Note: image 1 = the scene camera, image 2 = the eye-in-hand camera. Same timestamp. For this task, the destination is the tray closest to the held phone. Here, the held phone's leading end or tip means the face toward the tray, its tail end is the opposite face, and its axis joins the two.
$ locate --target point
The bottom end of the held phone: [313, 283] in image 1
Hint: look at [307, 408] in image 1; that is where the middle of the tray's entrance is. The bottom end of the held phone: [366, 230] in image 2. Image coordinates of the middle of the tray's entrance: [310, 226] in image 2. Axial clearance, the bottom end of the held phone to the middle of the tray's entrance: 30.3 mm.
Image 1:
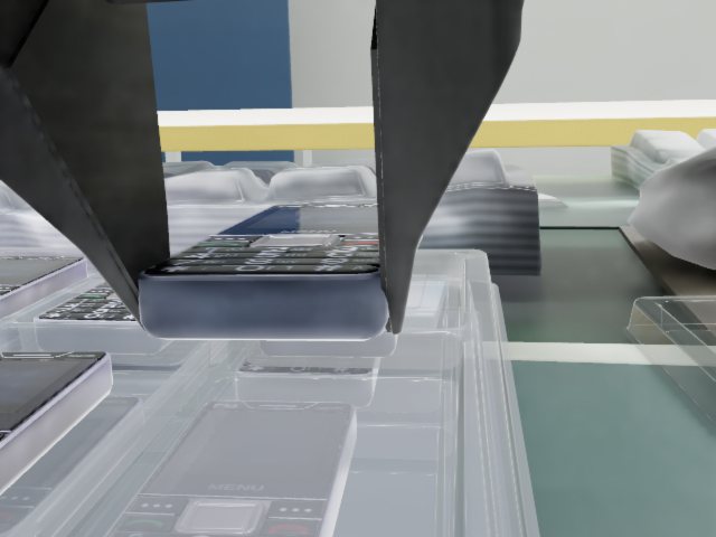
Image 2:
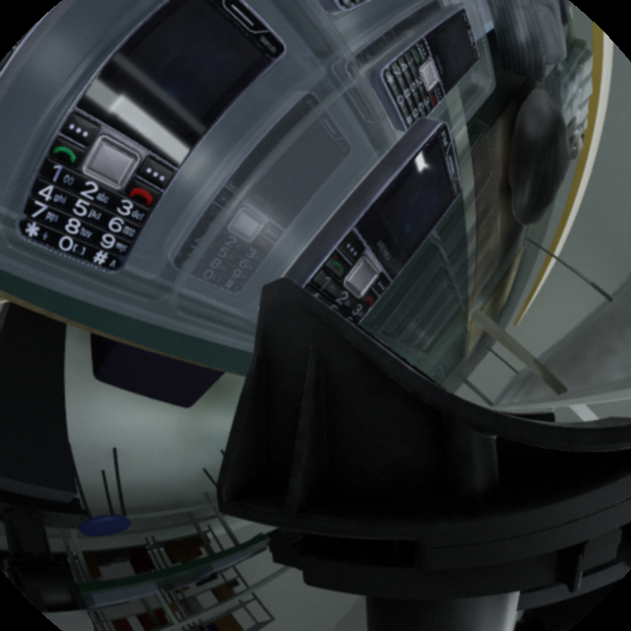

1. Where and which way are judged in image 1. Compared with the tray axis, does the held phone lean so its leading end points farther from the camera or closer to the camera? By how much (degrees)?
1° closer
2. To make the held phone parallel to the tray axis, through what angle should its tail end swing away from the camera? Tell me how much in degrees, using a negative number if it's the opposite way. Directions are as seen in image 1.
-1
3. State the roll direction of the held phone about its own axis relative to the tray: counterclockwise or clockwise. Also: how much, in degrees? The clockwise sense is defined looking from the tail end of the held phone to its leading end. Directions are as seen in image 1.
1° clockwise
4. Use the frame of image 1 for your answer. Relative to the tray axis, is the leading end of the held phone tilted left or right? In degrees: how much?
0°
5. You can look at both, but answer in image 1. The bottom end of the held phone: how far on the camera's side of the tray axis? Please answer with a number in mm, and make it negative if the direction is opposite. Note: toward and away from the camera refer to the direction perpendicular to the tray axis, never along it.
-12.5
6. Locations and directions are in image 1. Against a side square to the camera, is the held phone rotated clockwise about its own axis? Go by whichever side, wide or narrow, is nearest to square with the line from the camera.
Yes
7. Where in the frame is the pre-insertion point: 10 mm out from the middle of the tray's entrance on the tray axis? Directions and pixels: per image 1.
[305, 372]
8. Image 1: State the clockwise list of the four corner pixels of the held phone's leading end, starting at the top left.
[140, 343], [275, 247], [420, 246], [380, 345]
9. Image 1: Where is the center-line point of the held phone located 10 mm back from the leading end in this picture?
[312, 246]
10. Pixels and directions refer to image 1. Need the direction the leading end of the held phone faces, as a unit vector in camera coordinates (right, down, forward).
[0.03, 0.98, 0.19]
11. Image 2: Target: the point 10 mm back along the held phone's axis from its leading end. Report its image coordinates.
[382, 239]
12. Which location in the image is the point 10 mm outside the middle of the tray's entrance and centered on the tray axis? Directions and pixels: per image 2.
[321, 233]
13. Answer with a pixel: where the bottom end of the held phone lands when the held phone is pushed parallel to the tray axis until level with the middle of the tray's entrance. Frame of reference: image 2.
[325, 208]
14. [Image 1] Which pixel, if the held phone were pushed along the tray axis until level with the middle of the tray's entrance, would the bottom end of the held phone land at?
[317, 391]
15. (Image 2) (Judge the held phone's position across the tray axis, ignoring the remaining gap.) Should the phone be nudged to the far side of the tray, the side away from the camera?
No
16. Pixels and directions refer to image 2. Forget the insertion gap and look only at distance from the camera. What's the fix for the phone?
Move it toward the camera.
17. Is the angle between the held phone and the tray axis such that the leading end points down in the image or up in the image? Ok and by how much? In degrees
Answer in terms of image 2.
1° down
